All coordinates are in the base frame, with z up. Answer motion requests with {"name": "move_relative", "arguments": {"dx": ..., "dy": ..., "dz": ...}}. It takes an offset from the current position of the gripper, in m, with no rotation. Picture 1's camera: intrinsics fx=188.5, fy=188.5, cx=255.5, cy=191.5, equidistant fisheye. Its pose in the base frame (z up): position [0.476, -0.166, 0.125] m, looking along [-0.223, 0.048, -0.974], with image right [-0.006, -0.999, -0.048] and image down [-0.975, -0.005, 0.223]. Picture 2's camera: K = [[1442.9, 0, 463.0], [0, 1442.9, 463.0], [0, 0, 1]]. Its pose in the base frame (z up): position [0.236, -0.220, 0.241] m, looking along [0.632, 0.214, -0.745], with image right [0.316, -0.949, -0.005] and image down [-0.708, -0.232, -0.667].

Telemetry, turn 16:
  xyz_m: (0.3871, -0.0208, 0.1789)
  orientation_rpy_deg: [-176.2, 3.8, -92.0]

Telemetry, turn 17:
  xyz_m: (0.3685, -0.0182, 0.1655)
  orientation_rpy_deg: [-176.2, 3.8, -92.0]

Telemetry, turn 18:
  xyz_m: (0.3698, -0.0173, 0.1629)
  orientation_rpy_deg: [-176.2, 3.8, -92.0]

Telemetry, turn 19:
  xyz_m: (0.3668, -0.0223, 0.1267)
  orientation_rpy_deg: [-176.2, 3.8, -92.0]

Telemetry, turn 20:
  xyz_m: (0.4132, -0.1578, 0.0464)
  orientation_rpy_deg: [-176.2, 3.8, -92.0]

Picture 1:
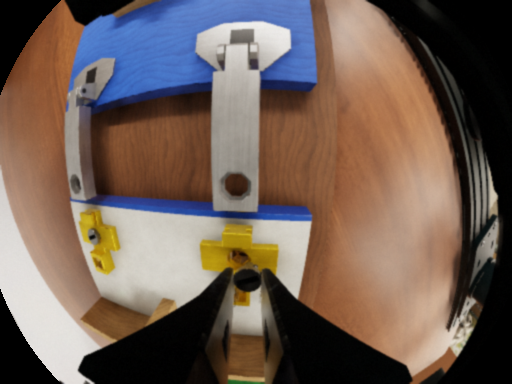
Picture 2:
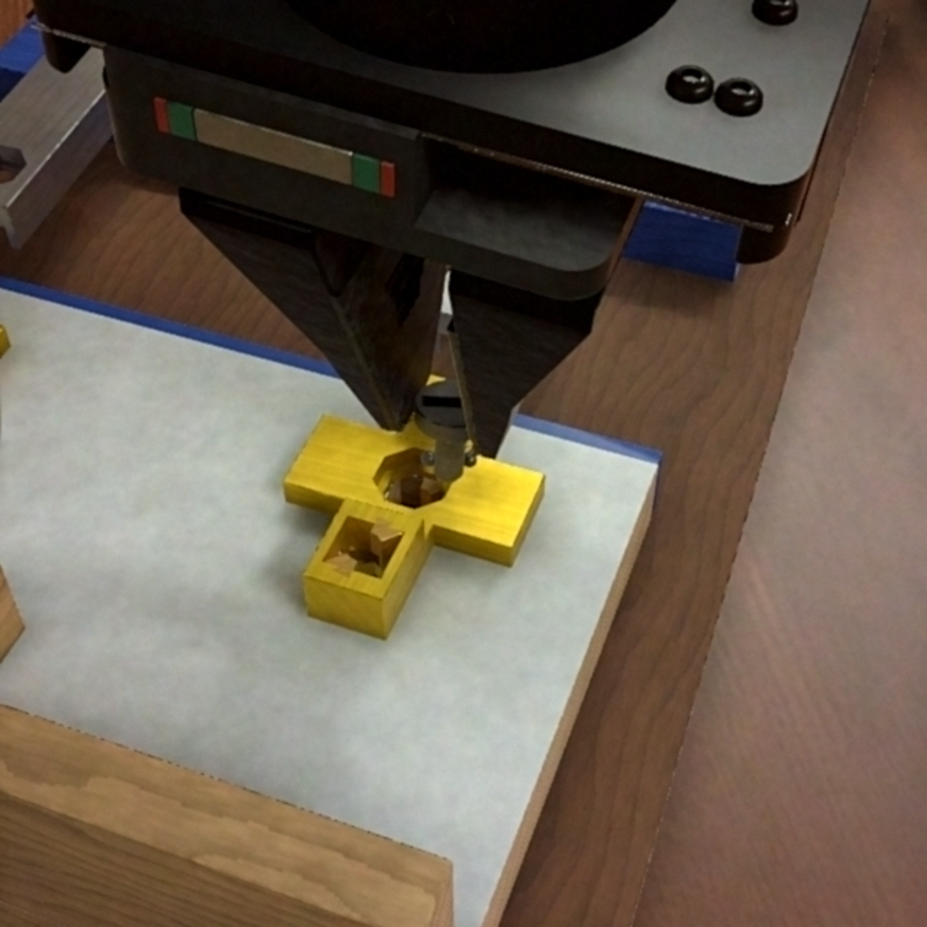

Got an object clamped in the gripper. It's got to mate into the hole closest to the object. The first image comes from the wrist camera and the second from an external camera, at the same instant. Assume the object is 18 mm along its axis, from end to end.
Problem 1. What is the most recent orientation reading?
[-176.2, 3.8, -92.0]

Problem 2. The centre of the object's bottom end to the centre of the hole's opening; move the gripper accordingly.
{"name": "move_relative", "arguments": {"dx": 0.0005, "dy": 0.0073, "dz": -0.0035}}

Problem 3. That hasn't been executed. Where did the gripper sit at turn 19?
(0.3668, -0.0223, 0.1267)

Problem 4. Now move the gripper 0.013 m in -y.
{"name": "move_relative", "arguments": {"dx": 0.0000, "dy": -0.0130, "dz": 0.0000}}
